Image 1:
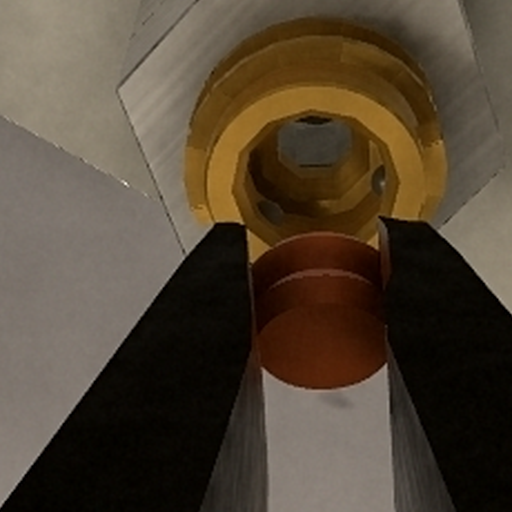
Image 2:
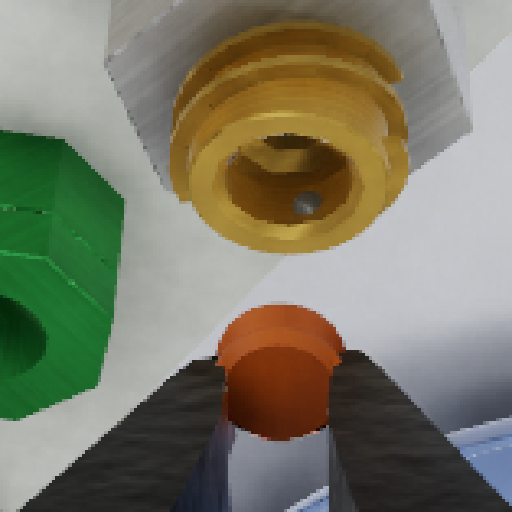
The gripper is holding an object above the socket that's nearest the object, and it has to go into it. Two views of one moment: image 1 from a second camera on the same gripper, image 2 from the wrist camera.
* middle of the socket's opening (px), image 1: (315, 186)
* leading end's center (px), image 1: (320, 276)
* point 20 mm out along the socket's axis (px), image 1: (318, 301)
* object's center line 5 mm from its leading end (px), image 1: (322, 326)
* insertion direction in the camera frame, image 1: [0.01, -0.43, 0.90]
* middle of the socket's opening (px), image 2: (287, 187)
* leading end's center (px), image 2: (281, 352)
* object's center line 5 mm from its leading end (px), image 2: (280, 381)
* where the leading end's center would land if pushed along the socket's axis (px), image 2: (285, 201)
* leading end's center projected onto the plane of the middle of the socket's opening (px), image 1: (317, 167)
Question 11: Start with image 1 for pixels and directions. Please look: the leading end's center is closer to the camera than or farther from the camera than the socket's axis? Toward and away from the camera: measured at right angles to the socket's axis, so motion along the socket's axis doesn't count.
closer
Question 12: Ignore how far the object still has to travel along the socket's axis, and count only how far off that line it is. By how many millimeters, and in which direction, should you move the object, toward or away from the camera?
2.0 mm away from the camera
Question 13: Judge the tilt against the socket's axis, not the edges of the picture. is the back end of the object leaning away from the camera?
yes
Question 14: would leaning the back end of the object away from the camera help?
no
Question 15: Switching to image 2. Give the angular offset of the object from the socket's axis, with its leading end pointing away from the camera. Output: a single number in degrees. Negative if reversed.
18
